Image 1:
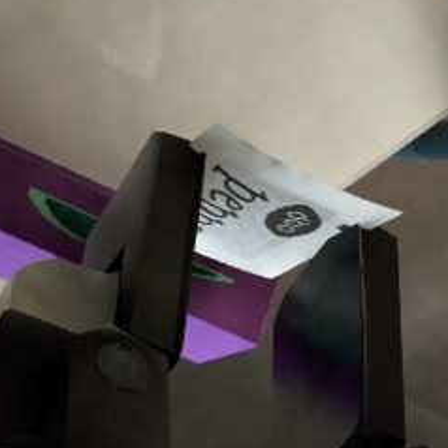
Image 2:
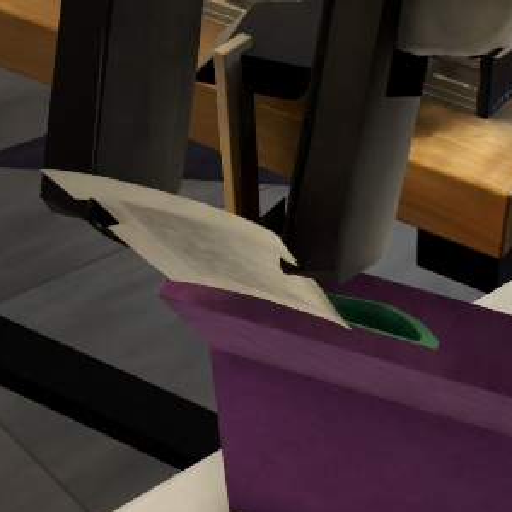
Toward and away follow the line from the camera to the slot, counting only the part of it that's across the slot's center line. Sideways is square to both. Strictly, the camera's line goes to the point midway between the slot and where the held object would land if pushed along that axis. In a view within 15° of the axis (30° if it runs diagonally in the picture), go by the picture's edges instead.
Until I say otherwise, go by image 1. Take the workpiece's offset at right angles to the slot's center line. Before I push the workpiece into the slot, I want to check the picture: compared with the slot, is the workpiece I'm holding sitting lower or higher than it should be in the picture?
lower

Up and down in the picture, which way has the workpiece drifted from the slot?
Down

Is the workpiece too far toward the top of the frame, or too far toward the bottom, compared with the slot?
Too far toward the bottom

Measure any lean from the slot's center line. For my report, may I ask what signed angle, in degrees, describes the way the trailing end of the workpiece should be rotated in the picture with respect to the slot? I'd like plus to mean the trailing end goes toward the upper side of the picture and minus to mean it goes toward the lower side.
-2°

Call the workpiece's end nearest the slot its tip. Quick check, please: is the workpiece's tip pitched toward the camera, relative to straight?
Yes

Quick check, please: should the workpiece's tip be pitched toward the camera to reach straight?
No

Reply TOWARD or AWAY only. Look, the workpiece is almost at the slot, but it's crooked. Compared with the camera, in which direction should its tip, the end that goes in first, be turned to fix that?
AWAY

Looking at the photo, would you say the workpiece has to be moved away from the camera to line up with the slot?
No
